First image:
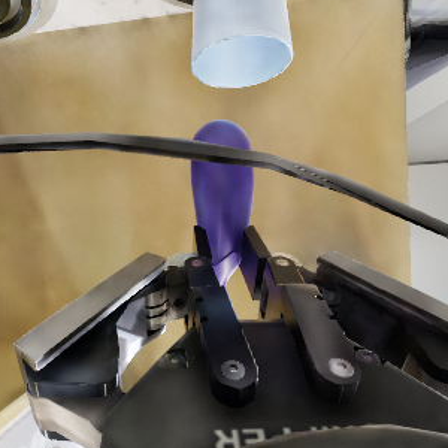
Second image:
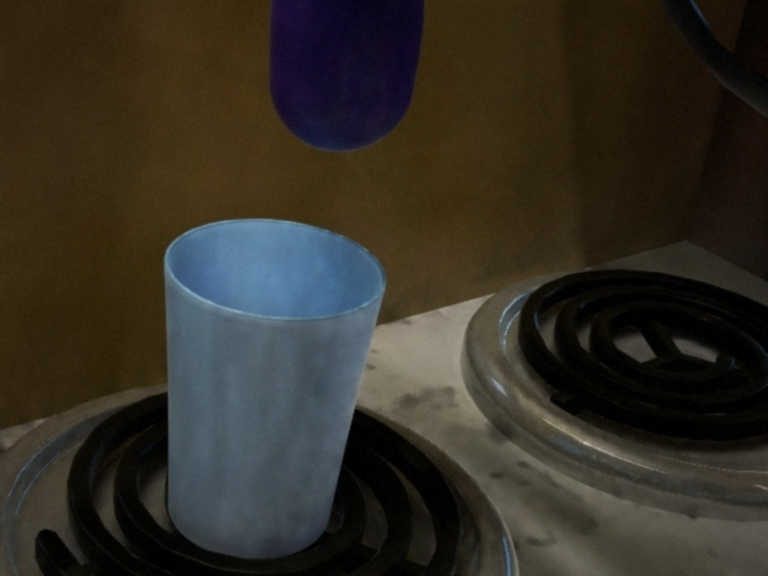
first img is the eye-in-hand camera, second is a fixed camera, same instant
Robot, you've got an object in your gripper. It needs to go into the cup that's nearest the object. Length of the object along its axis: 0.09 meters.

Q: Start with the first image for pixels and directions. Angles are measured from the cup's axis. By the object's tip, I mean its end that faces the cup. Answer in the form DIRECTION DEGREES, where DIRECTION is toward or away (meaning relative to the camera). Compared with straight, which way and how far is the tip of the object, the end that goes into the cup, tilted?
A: toward 6

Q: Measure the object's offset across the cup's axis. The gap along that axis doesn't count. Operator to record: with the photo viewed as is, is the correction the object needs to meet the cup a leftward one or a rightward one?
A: Rightward
